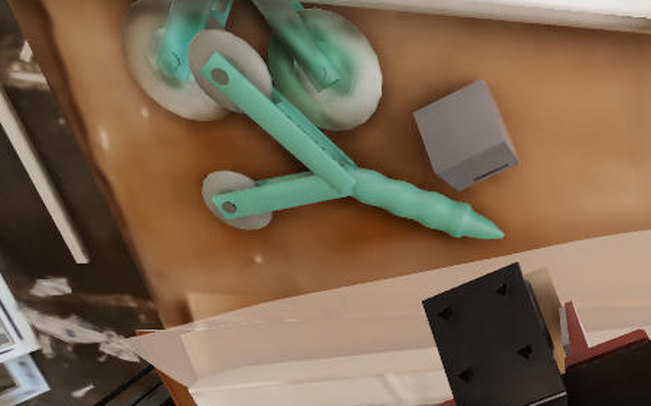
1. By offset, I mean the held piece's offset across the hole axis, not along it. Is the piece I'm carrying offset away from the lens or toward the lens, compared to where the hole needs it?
It's offset away from the lens.
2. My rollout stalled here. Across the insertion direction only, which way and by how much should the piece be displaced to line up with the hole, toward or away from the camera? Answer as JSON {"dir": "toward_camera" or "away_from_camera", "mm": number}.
{"dir": "toward_camera", "mm": 3}
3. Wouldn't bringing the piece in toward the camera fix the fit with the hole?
Yes
